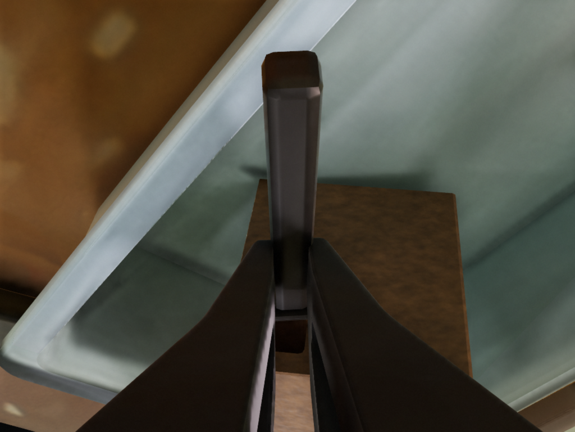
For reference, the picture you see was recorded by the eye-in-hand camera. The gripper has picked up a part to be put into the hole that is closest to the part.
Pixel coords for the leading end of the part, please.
(283, 304)
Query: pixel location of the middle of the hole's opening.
(275, 331)
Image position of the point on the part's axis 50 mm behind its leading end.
(281, 163)
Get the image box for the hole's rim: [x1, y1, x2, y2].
[241, 310, 308, 354]
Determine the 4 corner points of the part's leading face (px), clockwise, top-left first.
(256, 287), (309, 284), (312, 321), (257, 324)
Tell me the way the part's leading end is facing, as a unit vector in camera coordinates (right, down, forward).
[0.00, 0.50, 0.86]
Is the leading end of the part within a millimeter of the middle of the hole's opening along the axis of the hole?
no
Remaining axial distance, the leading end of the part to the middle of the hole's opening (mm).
4.6 mm
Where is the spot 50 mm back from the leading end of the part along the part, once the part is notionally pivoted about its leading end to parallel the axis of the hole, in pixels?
(280, 95)
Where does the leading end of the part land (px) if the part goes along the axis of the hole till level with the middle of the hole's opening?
(284, 317)
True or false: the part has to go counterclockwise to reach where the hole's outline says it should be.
False.
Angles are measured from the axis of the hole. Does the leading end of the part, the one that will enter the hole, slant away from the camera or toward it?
away
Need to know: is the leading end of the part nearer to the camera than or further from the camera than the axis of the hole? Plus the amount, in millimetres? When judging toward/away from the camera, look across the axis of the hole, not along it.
further, 3.5 mm
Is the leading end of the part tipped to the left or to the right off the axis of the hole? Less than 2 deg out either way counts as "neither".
neither
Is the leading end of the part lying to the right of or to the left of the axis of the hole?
right
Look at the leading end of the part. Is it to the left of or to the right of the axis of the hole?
right
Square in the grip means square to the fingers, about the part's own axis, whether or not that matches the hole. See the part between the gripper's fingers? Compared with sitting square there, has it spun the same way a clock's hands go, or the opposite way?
It has spun the opposite way to a clock's hands, by 2°.
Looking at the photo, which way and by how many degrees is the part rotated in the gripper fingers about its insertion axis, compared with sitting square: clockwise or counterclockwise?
counterclockwise, 2°
